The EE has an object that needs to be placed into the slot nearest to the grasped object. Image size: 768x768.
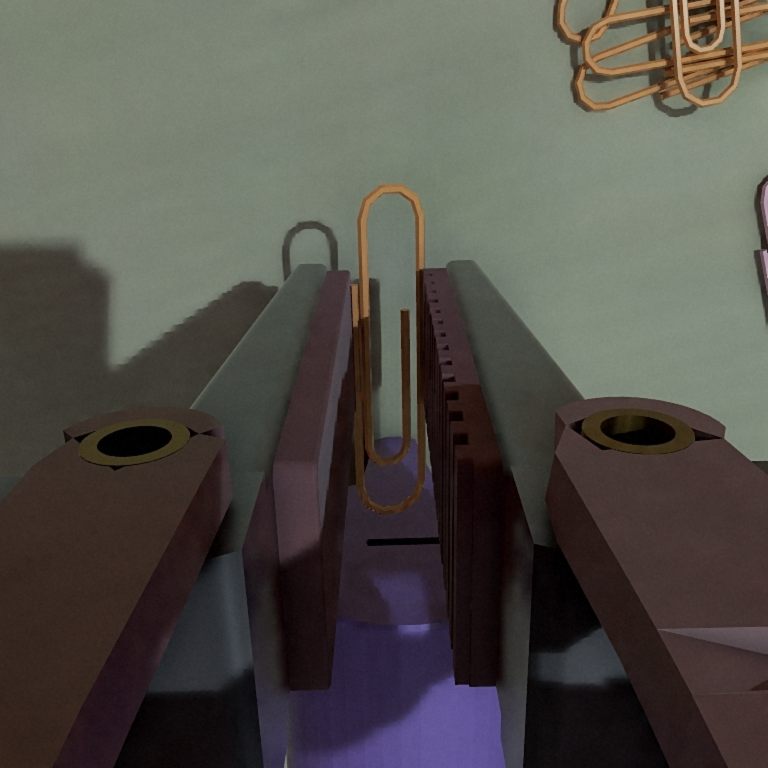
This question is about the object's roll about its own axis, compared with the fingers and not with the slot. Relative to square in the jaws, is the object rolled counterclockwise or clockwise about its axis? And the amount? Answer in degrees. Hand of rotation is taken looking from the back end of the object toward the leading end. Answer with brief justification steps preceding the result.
Across its leading end, its midline runs from (368, 517) to (415, 509)
Square in the fingers, that would run from (367, 513) to (416, 512)
So it's rolled about 15° counterclockwise
=> 15° counterclockwise
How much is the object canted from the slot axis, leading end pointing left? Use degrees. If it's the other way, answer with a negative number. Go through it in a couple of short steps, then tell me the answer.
Leading end at (392, 513)
30 mm back along its center line: (387, 315)
If it were straight, that would be at (389, 316)
The difference has a component of 1.3 px left
At about 7.52 px/mm, that's 1.3 / 7.52 = 0.2 mm
Its back end leans asin(0.2 / 30) = 0° that way
=> 0
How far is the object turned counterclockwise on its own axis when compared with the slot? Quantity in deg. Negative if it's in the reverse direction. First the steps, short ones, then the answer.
Across its leading end, its midline runs from (368, 517) to (415, 509)
Matched to the slot, that would run from (367, 514) to (416, 512)
So it's rolled about 14° counterclockwise
=> +14
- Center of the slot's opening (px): (403, 541)
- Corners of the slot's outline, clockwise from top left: (365, 539), (440, 537), (441, 543), (365, 546)
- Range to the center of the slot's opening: 12.4 cm
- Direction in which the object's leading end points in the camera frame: [0.02, 0.93, 0.36]
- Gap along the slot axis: 4.7 mm
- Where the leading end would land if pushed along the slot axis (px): (392, 540)
